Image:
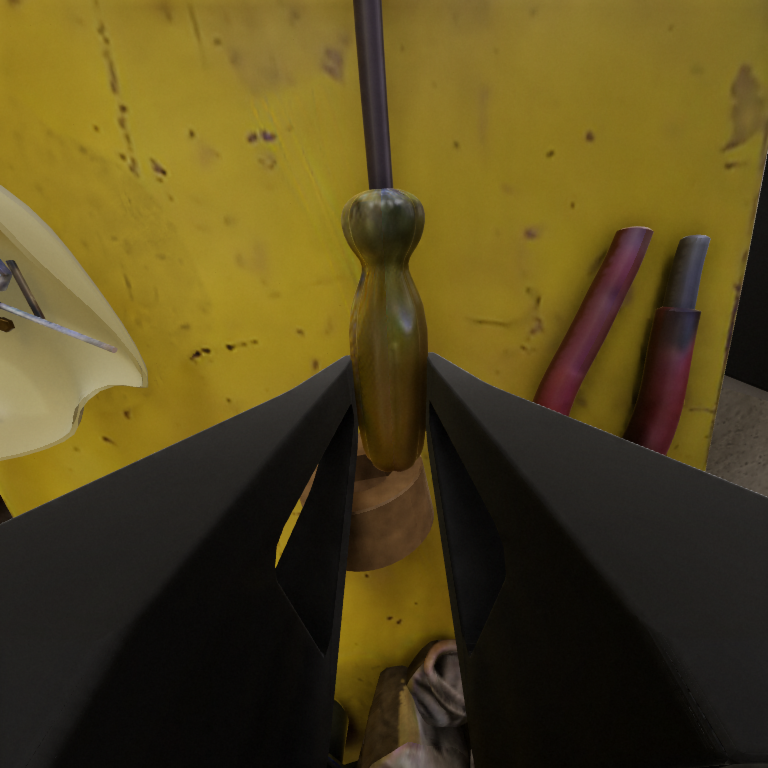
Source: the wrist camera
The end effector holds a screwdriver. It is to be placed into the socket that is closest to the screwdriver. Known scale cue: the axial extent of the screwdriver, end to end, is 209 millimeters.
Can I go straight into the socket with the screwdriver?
No. Swing the screwdriver's tail end 7° left and 11° away from the camera, pivoting on its leading end. Shift the screwdriver 11.3 mm left and 4.3 mm away from the camera. Then slide it straight in.
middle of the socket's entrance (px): (360, 470)
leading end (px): (394, 460)
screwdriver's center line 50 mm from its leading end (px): (383, 297)
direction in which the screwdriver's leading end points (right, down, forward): [0.07, 0.90, 0.44]
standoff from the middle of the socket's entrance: 2.3 mm
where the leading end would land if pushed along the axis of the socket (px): (396, 467)
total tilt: 14°
